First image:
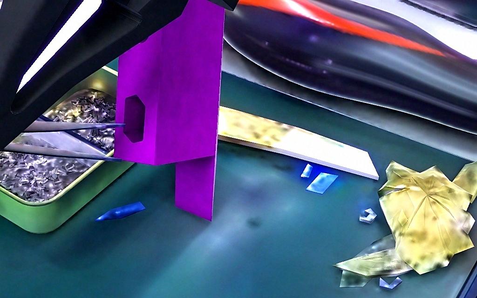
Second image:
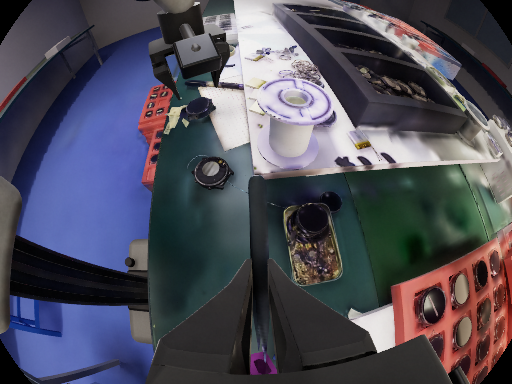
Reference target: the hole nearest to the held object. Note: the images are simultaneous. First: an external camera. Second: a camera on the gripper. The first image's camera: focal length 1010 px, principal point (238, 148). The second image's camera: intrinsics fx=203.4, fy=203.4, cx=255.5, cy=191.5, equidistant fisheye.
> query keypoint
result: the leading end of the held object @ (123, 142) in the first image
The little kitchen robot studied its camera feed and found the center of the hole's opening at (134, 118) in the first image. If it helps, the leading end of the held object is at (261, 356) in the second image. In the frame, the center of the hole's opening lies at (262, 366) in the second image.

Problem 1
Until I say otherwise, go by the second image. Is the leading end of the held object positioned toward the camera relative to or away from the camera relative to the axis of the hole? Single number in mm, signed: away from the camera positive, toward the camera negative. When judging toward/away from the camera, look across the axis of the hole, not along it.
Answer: 9.9

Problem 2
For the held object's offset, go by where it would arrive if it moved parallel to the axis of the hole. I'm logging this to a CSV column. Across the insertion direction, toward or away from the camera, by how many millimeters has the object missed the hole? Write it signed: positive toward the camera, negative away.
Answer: -9.9

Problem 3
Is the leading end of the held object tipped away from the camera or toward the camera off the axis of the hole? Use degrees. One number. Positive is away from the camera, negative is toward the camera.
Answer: 8

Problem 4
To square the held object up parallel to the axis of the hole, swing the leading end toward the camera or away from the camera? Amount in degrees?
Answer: toward, 8 degrees

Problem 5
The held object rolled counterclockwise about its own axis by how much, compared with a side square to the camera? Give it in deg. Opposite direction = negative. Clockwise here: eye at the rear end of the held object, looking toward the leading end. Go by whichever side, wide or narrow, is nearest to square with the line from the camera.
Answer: 22
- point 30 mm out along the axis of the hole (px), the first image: (84, 123)

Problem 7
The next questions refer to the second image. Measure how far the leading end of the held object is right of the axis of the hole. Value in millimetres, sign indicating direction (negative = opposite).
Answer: -0.3
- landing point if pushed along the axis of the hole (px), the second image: (261, 357)
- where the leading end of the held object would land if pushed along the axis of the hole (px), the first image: (126, 142)

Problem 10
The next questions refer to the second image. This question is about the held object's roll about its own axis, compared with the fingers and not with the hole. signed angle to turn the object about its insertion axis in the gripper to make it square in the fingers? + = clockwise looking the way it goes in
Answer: +21°

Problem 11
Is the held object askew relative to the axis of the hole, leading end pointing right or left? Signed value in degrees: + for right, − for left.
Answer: 1
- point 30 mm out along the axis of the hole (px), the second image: (262, 341)

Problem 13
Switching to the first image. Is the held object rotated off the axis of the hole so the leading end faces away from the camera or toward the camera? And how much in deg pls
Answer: away, 5 degrees

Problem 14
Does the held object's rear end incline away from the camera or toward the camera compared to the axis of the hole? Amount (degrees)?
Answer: toward, 5 degrees

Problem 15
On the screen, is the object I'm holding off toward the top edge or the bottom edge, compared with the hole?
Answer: bottom

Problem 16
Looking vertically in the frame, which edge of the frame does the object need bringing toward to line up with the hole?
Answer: The top edge

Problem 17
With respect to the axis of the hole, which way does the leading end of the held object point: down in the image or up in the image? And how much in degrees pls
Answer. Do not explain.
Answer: down, 6 degrees

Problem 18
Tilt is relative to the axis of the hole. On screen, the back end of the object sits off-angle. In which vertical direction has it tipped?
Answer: Up
